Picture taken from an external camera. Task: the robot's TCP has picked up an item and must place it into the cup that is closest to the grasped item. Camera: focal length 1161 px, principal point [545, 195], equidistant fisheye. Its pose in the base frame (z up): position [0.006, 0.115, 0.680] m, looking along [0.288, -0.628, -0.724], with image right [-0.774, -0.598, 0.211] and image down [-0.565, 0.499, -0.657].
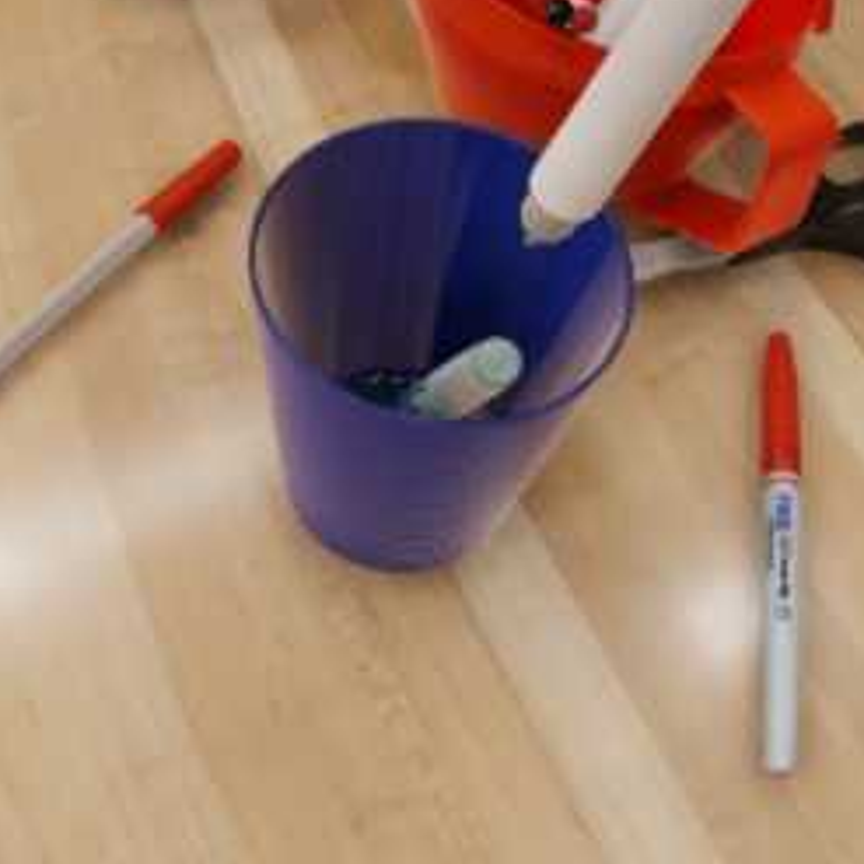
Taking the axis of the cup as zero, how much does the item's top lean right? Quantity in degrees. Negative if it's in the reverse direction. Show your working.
Lower end at [527, 245]
50 mm back along its center line: [670, 35]
If it were straight, that would be at [604, 5]
The difference has a component of 72.1 px right
At about 7.59 px/mm, that's 72.1 / 7.59 = 9.5 mm
Its top leans asin(9.5 / 50) = 11° that way, so its lower end points left
So: 11
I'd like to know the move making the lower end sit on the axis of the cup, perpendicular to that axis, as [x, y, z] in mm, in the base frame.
[26.3, -19.9, 0.0]
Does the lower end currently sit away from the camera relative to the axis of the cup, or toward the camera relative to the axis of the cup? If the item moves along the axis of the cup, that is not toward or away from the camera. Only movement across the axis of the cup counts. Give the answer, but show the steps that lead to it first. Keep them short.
Lower end at [527, 245], cup at [445, 256]
Gap along the axis ≈ 44.7 mm
Pushed straight in, it lands at [481, 391]
Its miss has a component of 120.5 px toward the camera
Scale that way ≈ 4.03 px/mm
Offset = 120.5 / 4.03 = 29.9 mm
So: Toward
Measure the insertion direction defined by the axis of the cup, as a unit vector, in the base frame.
[0.00, 0.00, -1.00]
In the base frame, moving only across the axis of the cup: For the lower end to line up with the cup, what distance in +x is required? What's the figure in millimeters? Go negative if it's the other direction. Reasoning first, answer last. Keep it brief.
Move right ≈ -13.9 mm, along [-0.88, -0.47, 0.00]
Move away from the camera ≈ 29.9 mm, along [0.47, -0.88, 0.00]
x: -13.9 × -0.88 + 29.9 × 0.47 = 26.3 mm
So: 26.3
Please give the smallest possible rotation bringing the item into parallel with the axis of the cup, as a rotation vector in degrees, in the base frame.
[-4, 10, 0]
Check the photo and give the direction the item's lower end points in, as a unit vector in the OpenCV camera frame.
[-0.39, 0.58, 0.72]
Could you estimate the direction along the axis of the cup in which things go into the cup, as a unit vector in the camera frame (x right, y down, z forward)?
[-0.21, 0.66, 0.72]
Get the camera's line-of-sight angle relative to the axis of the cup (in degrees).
39
